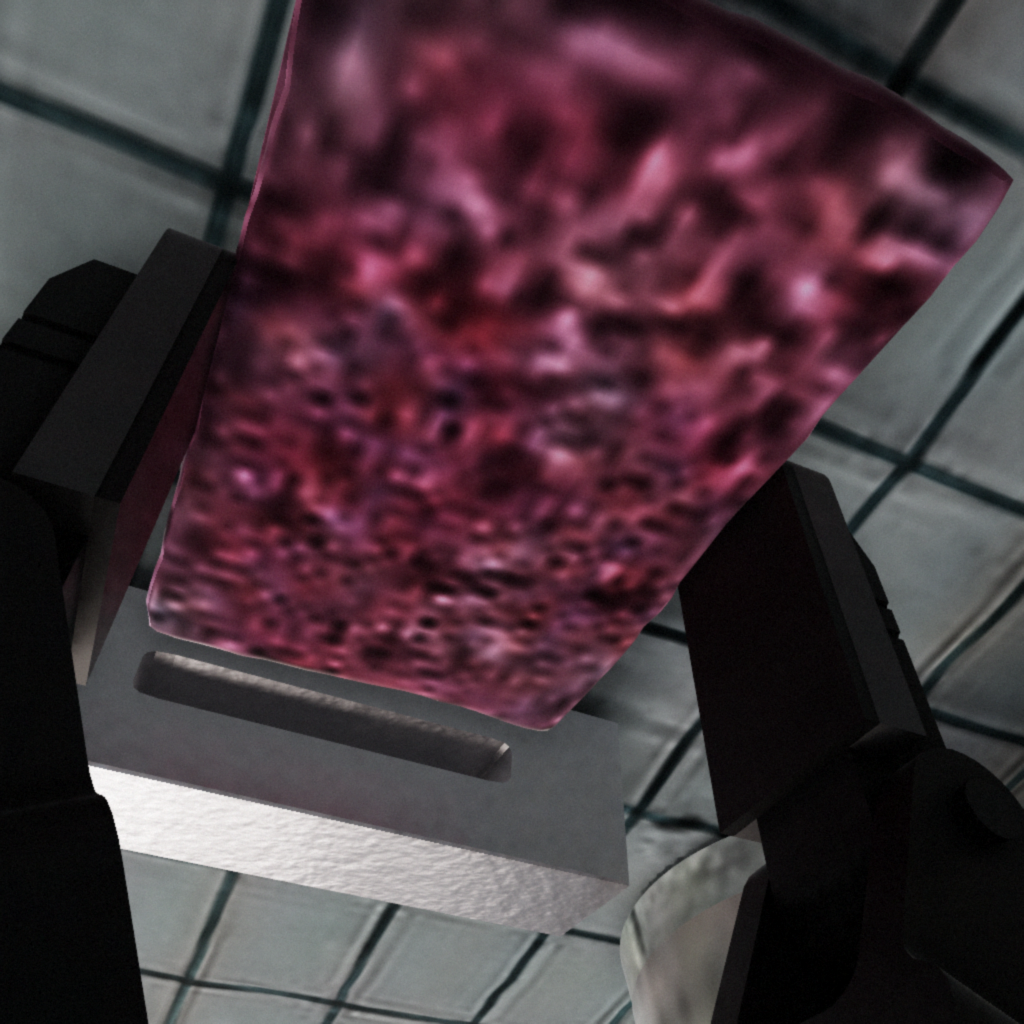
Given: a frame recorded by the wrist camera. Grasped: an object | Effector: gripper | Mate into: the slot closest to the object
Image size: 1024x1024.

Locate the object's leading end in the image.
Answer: (362, 676)
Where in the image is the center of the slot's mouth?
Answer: (335, 719)
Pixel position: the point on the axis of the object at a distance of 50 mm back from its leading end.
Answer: (504, 423)
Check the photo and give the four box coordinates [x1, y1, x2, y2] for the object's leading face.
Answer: [147, 612, 547, 734]
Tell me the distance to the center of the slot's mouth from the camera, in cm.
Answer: 15.5 cm
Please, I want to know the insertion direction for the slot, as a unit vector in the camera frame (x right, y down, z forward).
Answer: [-0.42, 0.64, 0.65]
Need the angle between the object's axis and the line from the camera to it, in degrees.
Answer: 38 deg
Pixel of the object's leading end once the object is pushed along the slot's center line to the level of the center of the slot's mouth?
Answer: (317, 750)
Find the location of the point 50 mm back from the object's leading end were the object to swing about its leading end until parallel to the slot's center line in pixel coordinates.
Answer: (506, 433)
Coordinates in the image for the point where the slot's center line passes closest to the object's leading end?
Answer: (380, 644)
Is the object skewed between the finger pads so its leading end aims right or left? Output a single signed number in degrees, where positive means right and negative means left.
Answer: -1
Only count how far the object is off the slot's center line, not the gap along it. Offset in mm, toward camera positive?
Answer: 6.6 mm
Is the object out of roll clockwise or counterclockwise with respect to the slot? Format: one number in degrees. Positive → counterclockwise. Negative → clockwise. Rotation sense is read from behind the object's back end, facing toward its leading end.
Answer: 0
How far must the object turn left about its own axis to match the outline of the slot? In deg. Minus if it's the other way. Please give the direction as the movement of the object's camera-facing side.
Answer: 0
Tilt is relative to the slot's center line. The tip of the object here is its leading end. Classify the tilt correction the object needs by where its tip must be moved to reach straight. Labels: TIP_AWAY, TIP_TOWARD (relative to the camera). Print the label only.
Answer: TIP_AWAY
